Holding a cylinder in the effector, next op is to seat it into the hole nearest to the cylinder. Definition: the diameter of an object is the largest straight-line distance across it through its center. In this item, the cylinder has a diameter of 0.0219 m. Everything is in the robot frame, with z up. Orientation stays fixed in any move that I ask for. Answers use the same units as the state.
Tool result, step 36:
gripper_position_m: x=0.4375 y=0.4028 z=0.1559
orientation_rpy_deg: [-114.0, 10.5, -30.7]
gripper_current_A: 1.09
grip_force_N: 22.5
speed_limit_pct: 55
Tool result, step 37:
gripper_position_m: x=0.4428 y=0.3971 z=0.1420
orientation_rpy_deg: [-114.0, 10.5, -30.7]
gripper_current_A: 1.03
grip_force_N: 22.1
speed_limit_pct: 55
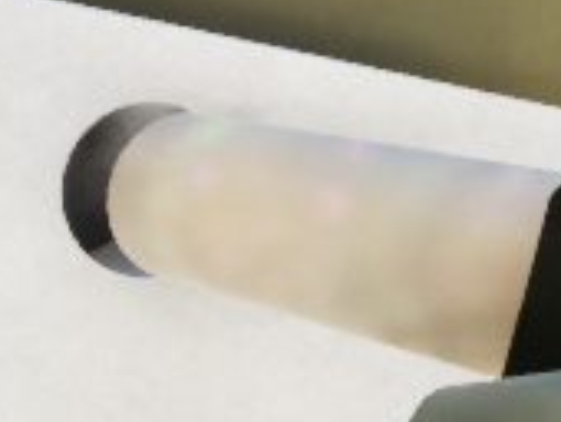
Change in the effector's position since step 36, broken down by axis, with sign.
x=0.0053 y=-0.0057 z=-0.0139
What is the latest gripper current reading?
1.03 A
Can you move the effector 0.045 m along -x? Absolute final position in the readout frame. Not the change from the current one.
x=0.3978 y=0.3971 z=0.1420
